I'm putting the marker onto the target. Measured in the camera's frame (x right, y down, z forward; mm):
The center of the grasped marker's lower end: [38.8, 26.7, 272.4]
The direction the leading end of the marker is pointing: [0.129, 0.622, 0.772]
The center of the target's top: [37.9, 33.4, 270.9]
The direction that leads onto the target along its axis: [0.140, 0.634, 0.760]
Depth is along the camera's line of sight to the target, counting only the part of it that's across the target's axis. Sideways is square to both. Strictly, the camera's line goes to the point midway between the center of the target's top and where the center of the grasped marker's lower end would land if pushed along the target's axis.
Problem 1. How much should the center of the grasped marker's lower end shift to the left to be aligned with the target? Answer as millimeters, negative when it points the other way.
+1.0
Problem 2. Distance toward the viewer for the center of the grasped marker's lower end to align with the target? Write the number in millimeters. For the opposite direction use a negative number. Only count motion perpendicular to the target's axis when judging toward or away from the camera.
+6.2
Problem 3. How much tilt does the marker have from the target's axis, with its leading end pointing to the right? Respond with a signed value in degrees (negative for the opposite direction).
-1
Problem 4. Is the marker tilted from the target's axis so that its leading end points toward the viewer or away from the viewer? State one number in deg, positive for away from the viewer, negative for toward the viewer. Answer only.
+1
